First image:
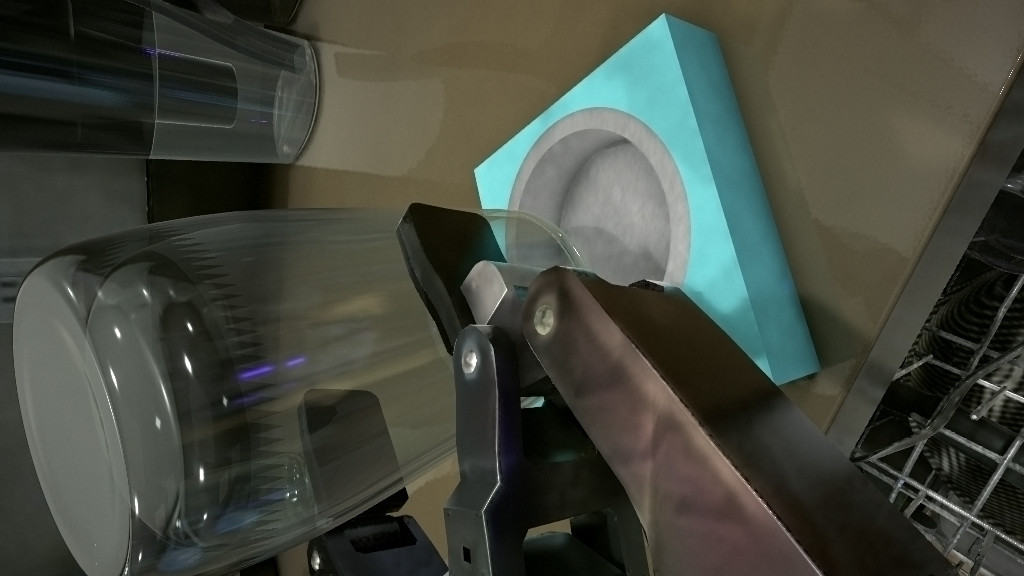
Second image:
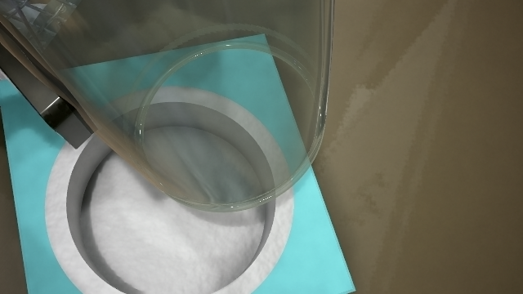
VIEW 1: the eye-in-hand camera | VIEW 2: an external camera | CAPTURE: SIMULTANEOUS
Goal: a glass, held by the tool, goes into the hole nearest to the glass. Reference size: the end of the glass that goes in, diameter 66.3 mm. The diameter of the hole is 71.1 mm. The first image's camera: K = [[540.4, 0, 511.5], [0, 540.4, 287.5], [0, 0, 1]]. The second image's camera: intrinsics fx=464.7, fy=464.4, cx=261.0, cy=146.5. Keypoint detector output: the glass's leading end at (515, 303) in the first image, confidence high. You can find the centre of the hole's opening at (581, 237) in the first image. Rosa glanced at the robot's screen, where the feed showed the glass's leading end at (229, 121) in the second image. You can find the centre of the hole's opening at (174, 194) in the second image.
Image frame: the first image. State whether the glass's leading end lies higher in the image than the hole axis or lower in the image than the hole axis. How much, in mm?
Lower, 21.0 mm
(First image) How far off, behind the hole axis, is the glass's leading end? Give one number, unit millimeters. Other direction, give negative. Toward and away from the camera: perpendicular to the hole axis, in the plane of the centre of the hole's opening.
17.9
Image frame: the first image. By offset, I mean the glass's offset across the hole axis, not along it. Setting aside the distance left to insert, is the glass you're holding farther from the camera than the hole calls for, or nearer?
Farther
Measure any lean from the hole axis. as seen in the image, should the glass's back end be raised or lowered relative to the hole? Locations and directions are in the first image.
it should be raised.
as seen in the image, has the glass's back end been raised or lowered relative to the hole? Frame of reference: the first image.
it's been lowered.
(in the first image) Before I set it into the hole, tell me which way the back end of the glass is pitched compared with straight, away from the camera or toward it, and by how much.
Toward the camera by 16°
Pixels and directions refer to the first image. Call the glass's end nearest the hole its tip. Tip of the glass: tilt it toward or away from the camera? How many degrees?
Toward, 16°
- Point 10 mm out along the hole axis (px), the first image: (559, 238)
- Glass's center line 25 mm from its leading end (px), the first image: (469, 316)
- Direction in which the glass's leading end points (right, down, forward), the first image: [0.58, -0.14, 0.80]
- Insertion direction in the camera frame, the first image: [0.79, -0.06, 0.61]
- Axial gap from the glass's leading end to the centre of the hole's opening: 15.5 mm
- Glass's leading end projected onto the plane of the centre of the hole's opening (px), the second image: (225, 138)
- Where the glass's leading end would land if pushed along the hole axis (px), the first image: (549, 300)
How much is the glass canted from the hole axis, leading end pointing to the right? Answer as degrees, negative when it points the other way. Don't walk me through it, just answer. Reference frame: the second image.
16
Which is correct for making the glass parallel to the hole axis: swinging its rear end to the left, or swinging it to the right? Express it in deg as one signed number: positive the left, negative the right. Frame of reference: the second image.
-16
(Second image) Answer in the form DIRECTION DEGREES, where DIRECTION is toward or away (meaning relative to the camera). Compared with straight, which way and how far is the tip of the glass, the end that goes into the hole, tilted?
toward 3
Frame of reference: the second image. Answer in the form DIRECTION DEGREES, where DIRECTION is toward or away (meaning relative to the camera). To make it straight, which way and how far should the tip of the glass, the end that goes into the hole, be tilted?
away 3
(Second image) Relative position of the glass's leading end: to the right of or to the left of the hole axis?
Right
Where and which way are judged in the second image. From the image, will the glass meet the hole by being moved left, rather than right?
Yes
